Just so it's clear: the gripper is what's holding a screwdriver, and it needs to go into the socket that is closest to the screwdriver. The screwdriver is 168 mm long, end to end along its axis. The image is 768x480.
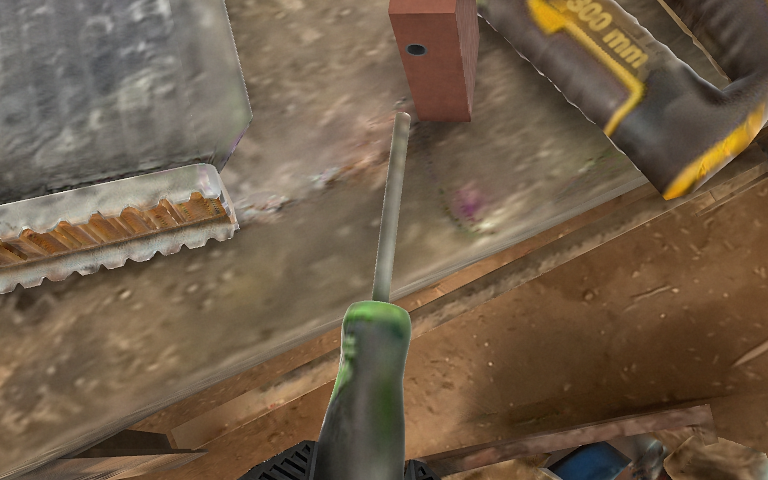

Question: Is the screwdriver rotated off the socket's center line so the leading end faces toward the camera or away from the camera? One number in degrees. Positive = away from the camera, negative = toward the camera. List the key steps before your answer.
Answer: Leading end at (403, 115)
50 mm back along its center line: (382, 248)
If it were straight, that would be at (384, 249)
The difference has a component of 0.8 px toward the camera
At about 0.89 px/mm, that's 0.8 / 0.89 = 0.9 mm
Its rear end leans asin(0.9 / 50) = 1° that way, so its leading end points away from the camera
So: 1

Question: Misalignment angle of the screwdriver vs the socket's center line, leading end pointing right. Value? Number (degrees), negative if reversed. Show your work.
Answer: Leading end at (403, 115)
50 mm back along its center line: (382, 248)
If it were straight, that would be at (384, 249)
The difference has a component of 2.0 px left
At about 3.04 px/mm, that's 2.0 / 3.04 = 0.7 mm
Its rear end leans asin(0.7 / 50) = 1° that way, so its leading end points right
So: 1

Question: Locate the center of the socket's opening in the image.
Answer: (416, 49)

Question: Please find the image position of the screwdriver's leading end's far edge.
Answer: (402, 118)

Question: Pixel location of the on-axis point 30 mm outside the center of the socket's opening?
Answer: (406, 123)

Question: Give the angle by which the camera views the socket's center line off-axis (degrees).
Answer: 56 degrees

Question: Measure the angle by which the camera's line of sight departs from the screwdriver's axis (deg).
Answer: 61 degrees

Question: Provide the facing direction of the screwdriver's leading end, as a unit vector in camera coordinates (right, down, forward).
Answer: [0.14, -0.94, 0.32]

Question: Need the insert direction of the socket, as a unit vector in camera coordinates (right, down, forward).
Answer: [0.13, -0.94, 0.31]

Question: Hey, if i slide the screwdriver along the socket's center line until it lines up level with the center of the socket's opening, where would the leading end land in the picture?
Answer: (412, 49)
